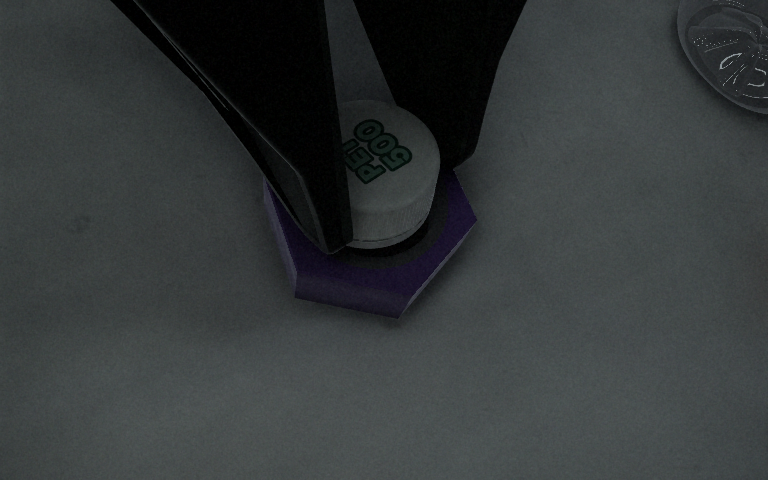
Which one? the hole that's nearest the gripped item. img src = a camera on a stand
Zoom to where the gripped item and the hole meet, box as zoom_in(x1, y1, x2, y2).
zoom_in(240, 90, 550, 400)
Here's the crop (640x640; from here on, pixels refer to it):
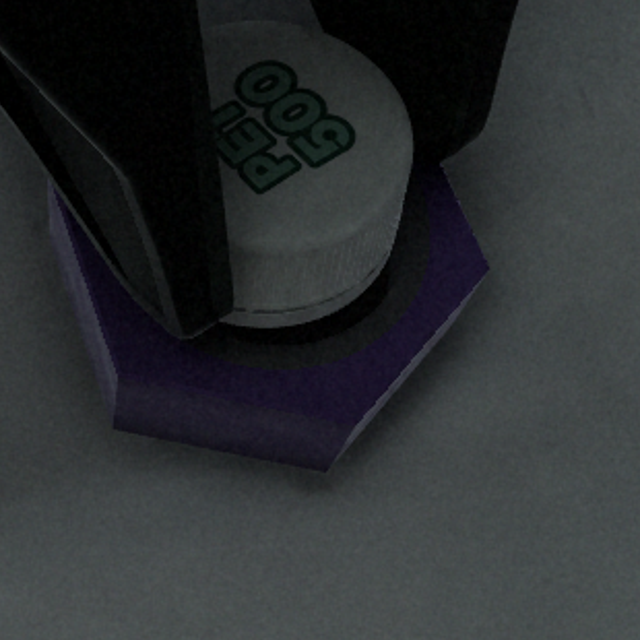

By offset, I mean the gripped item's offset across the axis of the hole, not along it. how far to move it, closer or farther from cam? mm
farther, 1.4 mm

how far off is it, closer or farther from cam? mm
closer, 1.4 mm

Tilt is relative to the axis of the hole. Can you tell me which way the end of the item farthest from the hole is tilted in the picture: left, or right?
Left

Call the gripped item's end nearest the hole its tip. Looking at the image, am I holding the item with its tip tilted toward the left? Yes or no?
No

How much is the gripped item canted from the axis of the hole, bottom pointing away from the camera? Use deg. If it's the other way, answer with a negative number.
-5

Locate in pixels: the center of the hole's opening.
(272, 218)

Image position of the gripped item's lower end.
(260, 209)

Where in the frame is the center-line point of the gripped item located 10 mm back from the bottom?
(266, 153)

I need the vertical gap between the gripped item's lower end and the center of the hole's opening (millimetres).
3.7 mm

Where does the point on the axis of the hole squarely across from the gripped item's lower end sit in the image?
(277, 202)

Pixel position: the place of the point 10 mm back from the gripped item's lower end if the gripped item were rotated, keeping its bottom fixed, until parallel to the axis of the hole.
(273, 163)

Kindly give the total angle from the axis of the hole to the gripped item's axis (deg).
8°
